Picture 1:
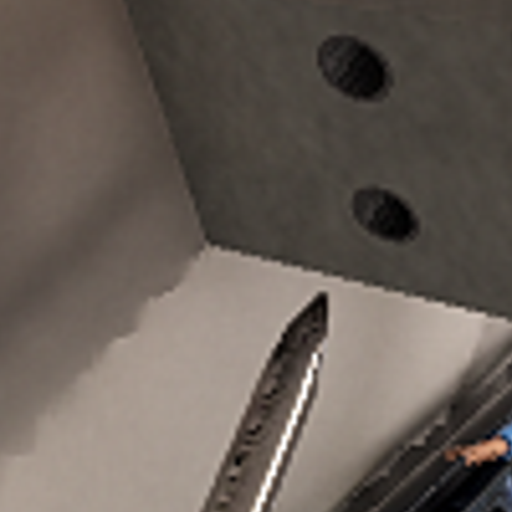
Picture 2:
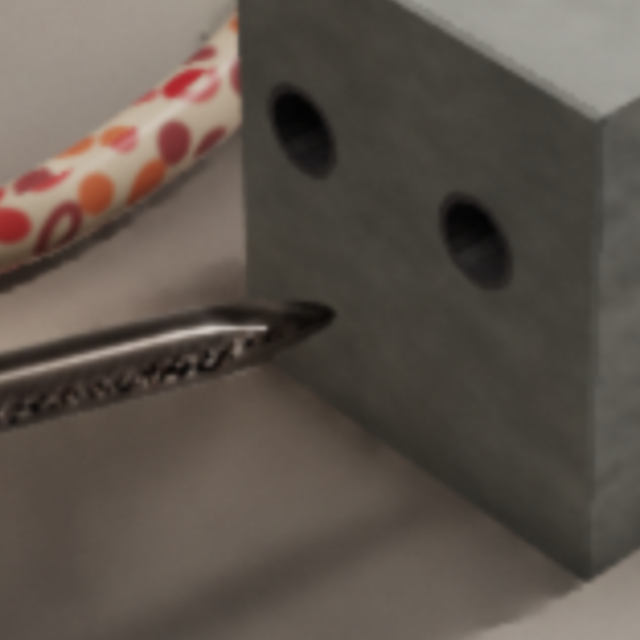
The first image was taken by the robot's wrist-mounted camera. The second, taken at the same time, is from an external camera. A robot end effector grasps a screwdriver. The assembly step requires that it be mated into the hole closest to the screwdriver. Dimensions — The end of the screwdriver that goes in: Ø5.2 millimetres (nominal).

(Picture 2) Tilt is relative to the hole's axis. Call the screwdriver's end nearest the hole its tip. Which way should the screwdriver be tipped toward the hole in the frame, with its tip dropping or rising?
rising
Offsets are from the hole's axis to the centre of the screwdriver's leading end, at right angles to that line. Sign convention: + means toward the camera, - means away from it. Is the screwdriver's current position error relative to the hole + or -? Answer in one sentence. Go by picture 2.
The error is -.
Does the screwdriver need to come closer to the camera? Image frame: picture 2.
Yes.
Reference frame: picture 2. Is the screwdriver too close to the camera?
No.
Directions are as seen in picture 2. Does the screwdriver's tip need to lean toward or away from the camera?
It needs to lean toward the camera.
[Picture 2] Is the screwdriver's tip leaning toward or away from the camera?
It's leaning away from the camera.
